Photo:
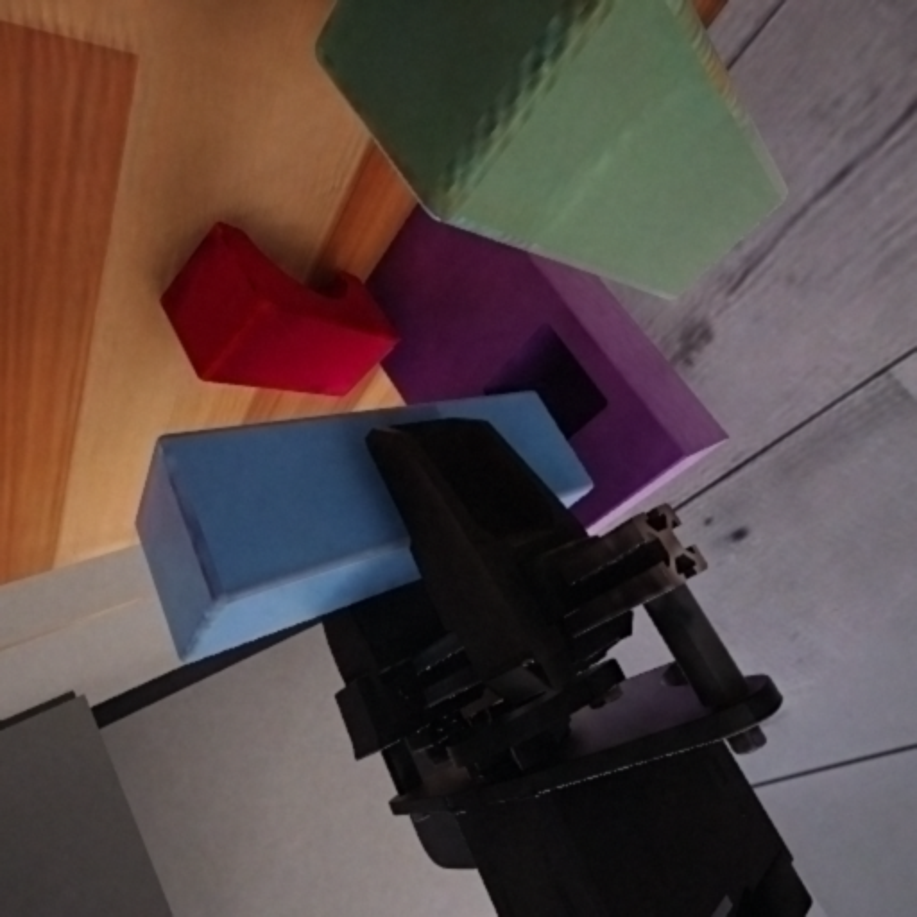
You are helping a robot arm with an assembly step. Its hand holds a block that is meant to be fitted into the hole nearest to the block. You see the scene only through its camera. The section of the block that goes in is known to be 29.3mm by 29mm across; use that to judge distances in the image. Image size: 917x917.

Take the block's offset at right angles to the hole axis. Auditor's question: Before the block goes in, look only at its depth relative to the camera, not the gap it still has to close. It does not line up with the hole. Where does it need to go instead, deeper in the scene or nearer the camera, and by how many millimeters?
Deeper in the scene, 4.4 mm
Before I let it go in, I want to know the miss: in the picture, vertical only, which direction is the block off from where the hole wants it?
Down
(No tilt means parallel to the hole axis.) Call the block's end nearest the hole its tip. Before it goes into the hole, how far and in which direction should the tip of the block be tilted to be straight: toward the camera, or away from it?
10° away from the camera
